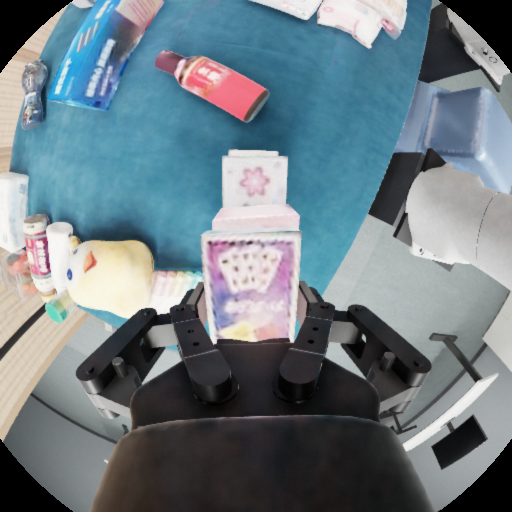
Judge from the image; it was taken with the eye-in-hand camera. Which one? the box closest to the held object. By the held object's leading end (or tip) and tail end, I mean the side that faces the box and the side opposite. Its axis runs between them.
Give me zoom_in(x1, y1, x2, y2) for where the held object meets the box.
zoom_in(110, 150, 350, 390)
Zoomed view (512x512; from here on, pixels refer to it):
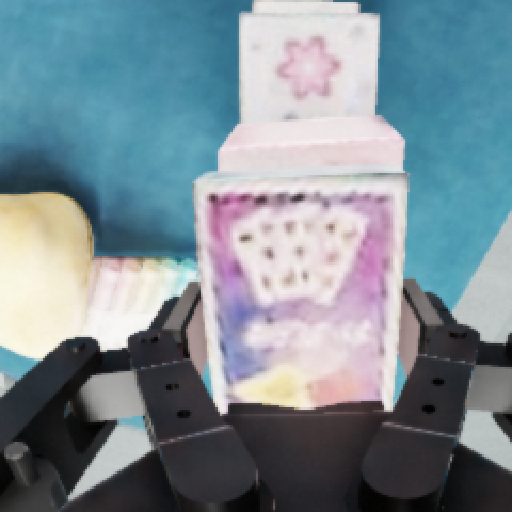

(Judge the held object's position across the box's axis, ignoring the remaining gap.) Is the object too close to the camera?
No.

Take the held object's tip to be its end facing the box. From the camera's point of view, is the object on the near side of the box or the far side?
The far side.

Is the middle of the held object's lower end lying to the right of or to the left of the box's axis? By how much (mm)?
Left, 2.2 mm

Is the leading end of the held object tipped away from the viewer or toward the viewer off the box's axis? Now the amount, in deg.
Away, 8°

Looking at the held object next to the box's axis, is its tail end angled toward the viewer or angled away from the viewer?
Toward

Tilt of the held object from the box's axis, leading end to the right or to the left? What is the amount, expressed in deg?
0°

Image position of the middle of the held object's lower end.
(301, 301)

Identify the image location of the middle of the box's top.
(306, 269)

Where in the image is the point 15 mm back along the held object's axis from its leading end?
(301, 321)

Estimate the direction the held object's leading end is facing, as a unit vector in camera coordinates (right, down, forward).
[-0.03, -0.26, 0.96]

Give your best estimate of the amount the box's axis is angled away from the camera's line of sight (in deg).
28°

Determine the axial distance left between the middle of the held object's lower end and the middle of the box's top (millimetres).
17.6 mm

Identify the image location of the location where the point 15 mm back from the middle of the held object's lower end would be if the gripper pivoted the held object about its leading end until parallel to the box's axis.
(301, 326)

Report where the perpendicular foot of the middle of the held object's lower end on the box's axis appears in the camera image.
(307, 294)

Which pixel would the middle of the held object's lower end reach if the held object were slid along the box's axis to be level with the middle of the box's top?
(300, 276)
